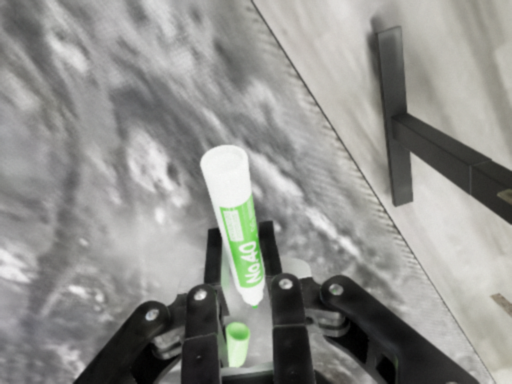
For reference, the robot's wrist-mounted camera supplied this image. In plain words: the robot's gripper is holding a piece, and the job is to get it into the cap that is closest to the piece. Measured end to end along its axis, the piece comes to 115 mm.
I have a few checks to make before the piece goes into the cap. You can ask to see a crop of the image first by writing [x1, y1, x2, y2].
[200, 264, 320, 384]
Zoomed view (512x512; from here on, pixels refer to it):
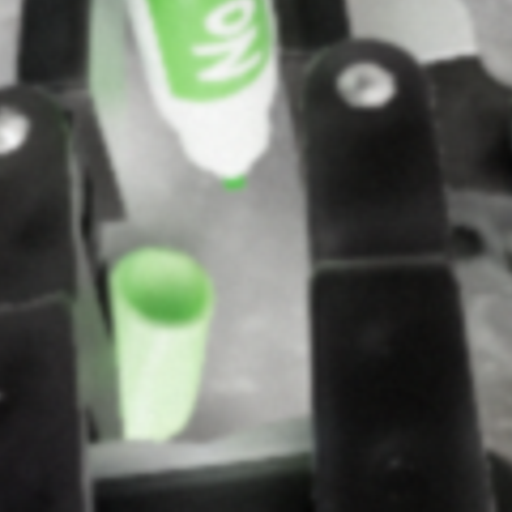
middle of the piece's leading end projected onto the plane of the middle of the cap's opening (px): (199, 296)
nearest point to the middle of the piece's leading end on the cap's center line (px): (198, 170)
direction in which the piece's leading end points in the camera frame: [0.10, 0.70, 0.70]
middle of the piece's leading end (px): (234, 180)
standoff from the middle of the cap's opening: 23.2 mm
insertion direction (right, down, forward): [-0.23, 0.88, 0.42]

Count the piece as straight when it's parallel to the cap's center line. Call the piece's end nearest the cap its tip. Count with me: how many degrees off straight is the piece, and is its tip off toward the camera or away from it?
23 degrees, away from the camera.
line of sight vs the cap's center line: 44°

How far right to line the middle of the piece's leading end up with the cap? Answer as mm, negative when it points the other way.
-5.4
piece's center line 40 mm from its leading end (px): (201, 23)
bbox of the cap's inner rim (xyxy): [121, 253, 205, 322]
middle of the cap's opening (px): (164, 286)

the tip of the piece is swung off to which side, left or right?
right

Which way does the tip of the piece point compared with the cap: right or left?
Right
